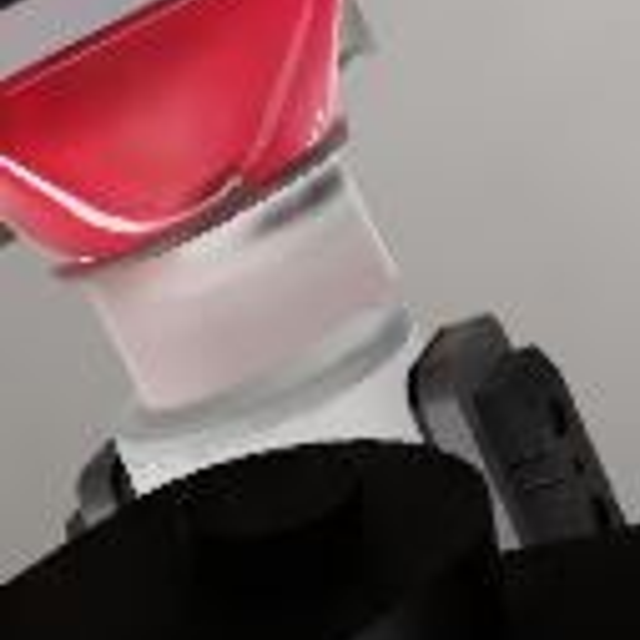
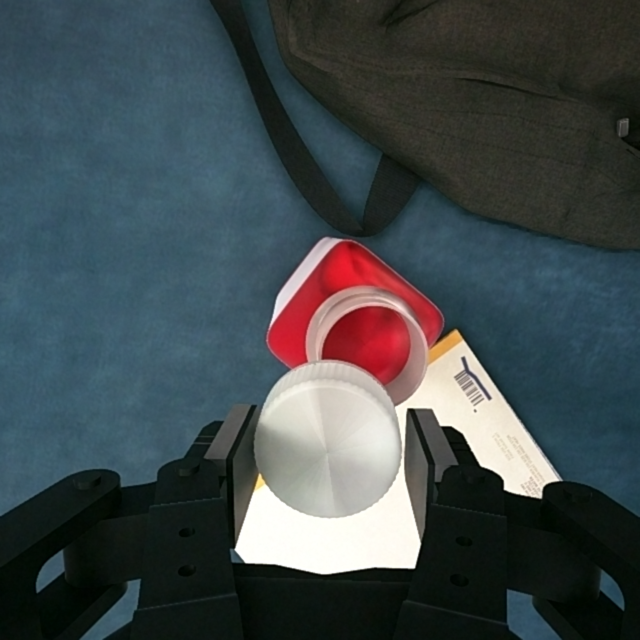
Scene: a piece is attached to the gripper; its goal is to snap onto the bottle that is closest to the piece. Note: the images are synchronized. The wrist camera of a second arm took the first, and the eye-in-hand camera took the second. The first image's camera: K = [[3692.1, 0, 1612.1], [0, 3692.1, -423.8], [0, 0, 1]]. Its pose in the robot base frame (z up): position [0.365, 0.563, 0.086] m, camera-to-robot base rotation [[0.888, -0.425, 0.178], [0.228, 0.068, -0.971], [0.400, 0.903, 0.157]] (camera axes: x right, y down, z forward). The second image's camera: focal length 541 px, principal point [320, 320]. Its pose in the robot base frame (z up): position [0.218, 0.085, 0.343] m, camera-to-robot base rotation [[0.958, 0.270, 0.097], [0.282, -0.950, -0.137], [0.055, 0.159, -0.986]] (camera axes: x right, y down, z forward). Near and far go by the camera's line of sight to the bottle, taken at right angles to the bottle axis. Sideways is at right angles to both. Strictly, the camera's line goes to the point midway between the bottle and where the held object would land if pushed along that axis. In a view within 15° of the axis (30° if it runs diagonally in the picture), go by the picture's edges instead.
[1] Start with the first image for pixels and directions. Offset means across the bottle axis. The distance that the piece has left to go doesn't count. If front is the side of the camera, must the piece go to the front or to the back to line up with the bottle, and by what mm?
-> To the front, 23.4 mm.

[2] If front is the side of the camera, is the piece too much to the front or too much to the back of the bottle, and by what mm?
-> Too much to the back, 23.4 mm.

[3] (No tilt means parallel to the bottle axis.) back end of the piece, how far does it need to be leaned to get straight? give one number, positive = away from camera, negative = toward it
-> -5°

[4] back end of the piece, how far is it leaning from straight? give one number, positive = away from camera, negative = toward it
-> +5°

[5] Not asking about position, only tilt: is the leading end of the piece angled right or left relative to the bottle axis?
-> right

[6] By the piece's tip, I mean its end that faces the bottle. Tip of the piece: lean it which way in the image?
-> Left

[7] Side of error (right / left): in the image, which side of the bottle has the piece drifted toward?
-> Left

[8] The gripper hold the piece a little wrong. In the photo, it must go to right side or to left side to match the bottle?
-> Right side

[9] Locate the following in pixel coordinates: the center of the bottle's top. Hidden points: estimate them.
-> [274, 338]

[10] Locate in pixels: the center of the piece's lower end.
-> [259, 361]

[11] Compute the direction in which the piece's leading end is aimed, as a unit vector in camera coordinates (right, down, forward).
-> [-0.31, -0.93, -0.21]

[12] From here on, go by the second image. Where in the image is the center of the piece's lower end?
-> [329, 425]

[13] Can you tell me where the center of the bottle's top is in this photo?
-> [373, 358]

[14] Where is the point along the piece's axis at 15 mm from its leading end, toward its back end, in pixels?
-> [328, 447]

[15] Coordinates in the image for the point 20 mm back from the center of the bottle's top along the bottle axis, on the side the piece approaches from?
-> [385, 375]

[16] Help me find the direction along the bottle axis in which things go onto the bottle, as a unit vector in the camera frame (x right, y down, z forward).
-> [-0.06, -0.16, 0.99]

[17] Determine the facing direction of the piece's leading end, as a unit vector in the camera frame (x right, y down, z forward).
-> [0.04, -0.20, 0.98]

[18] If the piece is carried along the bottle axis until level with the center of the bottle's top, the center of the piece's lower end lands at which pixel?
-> [328, 418]

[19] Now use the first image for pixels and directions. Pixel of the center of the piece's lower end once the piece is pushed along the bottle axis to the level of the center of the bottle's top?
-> [238, 322]
